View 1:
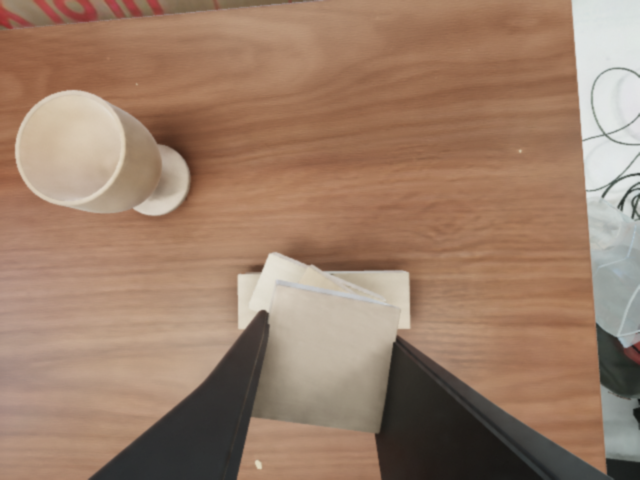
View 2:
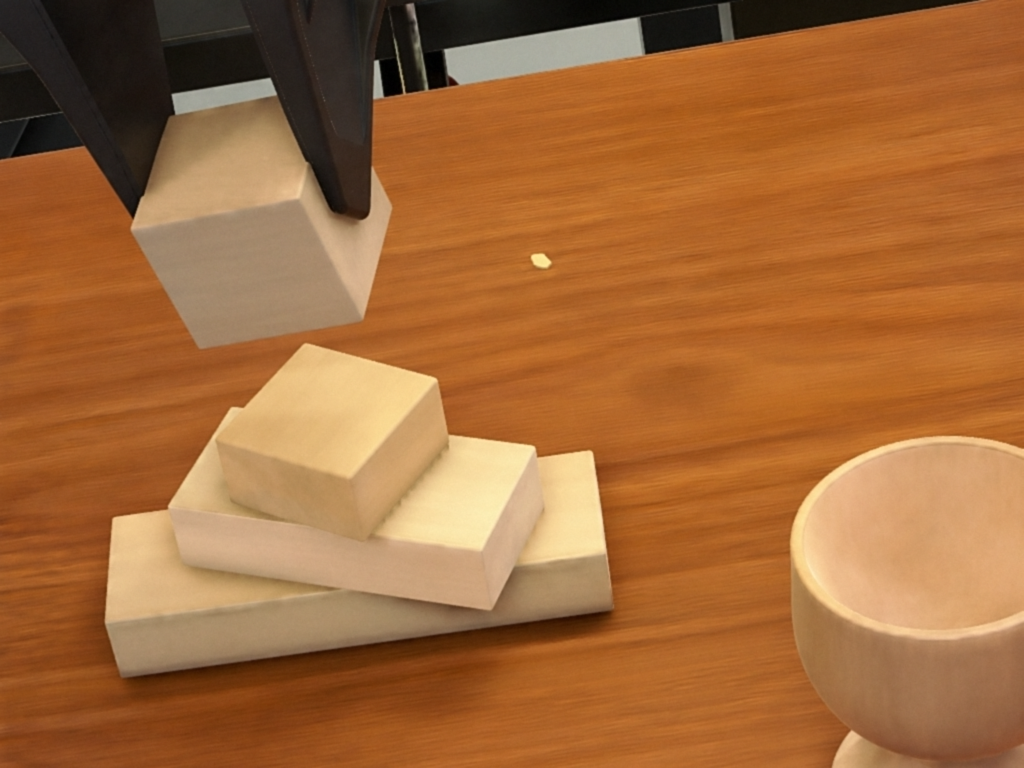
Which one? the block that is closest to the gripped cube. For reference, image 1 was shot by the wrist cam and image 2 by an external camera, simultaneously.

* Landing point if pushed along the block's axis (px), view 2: [326, 409]

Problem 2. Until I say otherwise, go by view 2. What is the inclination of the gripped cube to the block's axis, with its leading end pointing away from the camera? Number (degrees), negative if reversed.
1.5
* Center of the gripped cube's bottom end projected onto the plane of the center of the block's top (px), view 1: [318, 312]
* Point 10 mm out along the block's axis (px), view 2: [316, 362]

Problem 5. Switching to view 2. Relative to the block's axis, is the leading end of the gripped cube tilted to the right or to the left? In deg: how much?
12.6 deg right

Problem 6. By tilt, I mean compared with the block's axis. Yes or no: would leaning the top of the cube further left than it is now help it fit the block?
no

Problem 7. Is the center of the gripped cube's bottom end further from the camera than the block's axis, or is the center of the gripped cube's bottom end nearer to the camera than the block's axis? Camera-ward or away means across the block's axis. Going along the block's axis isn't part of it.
Nearer
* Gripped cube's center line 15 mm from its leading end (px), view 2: [262, 213]
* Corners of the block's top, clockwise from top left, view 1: [308, 265], [366, 303], [328, 363], [270, 324]

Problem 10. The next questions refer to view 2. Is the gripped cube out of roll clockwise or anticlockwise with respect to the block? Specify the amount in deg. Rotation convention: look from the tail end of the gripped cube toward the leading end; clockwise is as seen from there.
21.0 deg anticlockwise
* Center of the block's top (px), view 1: [318, 313]
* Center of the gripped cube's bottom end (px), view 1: [312, 332]
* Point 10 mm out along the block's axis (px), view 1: [316, 319]
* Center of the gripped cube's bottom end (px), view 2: [297, 278]
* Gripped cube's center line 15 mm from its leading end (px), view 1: [319, 345]
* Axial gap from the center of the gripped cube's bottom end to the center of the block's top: 29 mm

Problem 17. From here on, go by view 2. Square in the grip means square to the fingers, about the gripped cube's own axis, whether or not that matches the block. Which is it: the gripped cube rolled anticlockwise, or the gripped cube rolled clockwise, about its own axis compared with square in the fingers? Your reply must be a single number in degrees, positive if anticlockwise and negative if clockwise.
-1.9
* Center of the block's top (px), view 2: [326, 407]
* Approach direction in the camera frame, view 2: [0.13, 0.78, 0.62]
